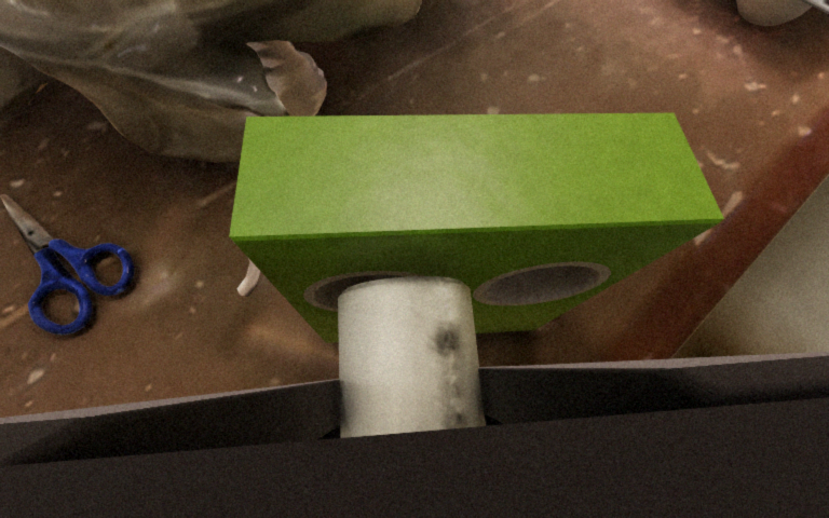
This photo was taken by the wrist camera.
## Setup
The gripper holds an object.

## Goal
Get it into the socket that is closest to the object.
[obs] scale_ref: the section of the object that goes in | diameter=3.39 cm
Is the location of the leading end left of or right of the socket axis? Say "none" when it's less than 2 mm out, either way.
right
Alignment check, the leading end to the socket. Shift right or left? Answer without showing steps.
left
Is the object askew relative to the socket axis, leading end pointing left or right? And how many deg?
0°
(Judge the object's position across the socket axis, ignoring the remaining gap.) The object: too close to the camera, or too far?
Too close
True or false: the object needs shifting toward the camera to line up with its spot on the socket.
False
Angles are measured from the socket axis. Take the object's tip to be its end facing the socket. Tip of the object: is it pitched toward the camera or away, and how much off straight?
Toward, 8°
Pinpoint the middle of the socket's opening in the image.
(374, 295)
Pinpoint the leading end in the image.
(404, 289)
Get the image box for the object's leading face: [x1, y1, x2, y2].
[338, 274, 468, 300]
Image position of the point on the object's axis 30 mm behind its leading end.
(412, 413)
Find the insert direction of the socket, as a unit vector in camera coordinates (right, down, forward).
[-0.07, -0.92, 0.39]
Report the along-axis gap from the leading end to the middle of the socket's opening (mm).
3.1 mm
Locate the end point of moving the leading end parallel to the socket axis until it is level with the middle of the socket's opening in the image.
(403, 278)
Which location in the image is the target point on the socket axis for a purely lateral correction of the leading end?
(375, 306)
